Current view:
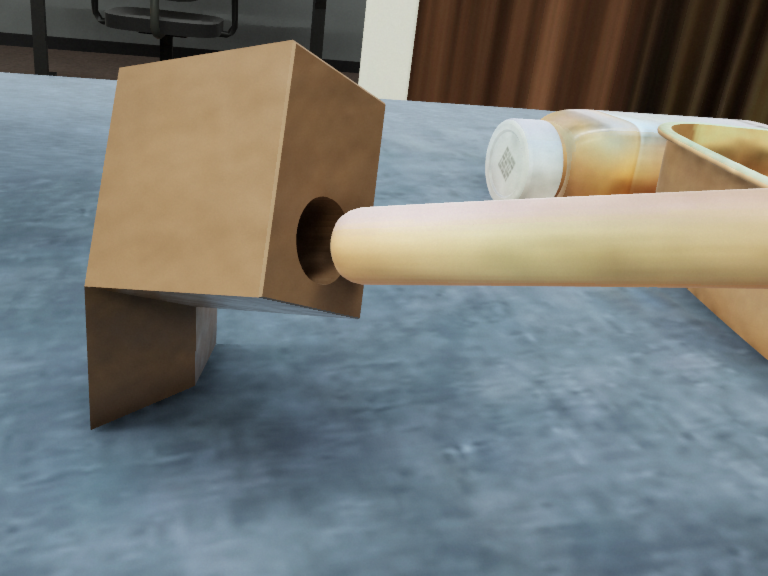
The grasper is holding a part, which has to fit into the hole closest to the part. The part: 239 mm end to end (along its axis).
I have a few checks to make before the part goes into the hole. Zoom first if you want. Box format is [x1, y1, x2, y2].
[180, 30, 600, 450]
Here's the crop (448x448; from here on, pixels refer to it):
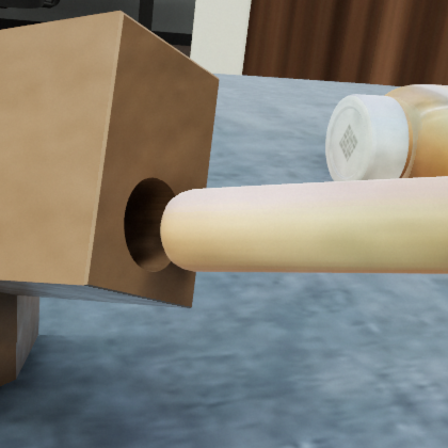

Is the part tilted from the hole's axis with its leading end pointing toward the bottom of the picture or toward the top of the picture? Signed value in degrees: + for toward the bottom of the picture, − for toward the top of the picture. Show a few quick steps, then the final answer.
Leading end at (174, 230)
30 mm back along its center line: (322, 228)
If it were straight, that would be at (321, 233)
The difference has a component of 4.7 px toward the top of the picture
At about 5.98 px/mm, that's 4.7 / 5.98 = 0.8 mm
Its rear end leans asin(0.8 / 30) = 2° that way, so its leading end points toward the bottom of the picture
Answer: 2

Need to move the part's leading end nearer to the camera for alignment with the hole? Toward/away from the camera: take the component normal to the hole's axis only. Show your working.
Leading end at (174, 230), hole at (154, 224)
Gap along the axis ≈ 1.5 mm
Pushed straight in, it lands at (167, 230)
Its miss has a component of 14.0 px further from the camera
Scale that way ≈ 3.17 px/mm
Offset = 14.0 / 3.17 = 4.4 mm
Answer: Yes

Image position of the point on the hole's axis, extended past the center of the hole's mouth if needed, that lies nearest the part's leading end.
(160, 225)

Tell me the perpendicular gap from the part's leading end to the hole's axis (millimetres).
4.6 mm
